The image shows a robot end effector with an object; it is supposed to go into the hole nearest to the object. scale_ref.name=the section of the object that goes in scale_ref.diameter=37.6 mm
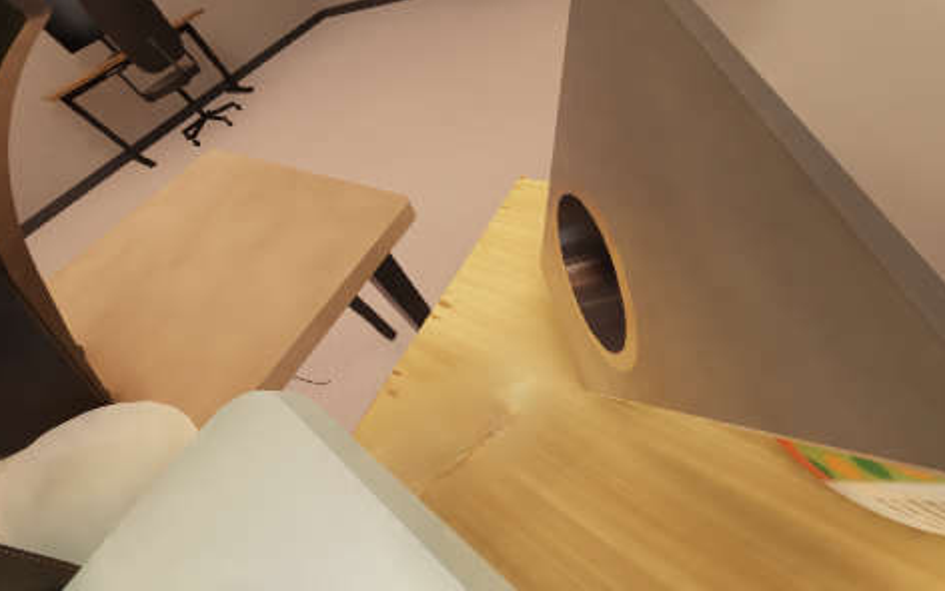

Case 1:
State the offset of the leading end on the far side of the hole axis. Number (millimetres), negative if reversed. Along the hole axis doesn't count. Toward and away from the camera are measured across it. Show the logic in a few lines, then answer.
Leading end at (163, 437), hole at (584, 272)
Gap along the axis ≈ 115.3 mm
Pushed straight in, it lands at (625, 339)
Its miss has a component of 15.7 px toward the camera
Scale that way ≈ 1.37 px/mm
Offset = 15.7 / 1.37 = 11.5 mm
Answer: -11.5
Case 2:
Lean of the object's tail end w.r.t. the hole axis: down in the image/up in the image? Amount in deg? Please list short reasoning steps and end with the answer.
Leading end at (163, 437)
30 mm back along its center line: (75, 506)
If it were straight, that would be at (80, 454)
The difference has a component of 49.3 px down in the image
At about 4.05 px/mm, that's 49.3 / 4.05 = 12.2 mm
Its tail end leans asin(12.2 / 30) = 24° that way, so its leading end points up in the image
Answer: Down, 24 deg
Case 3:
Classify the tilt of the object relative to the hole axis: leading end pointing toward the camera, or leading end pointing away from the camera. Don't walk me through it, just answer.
Away
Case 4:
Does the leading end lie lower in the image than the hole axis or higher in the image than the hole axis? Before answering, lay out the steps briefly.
Leading end at (163, 437), hole at (584, 272)
Gap along the axis ≈ 115.3 mm
Pushed straight in, it lands at (625, 339)
Its miss has a component of 74.4 px down in the image
Scale that way ≈ 4.69 px/mm
Offset = 74.4 / 4.69 = 15.9 mm
Answer: Lower
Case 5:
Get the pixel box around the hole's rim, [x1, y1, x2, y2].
[557, 194, 626, 353]
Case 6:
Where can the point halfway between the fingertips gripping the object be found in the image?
(107, 500)
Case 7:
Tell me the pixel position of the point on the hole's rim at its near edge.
(610, 254)
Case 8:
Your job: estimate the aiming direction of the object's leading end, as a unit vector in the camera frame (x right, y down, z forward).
[0.79, -0.62, -0.01]
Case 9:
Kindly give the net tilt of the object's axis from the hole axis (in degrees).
24 deg
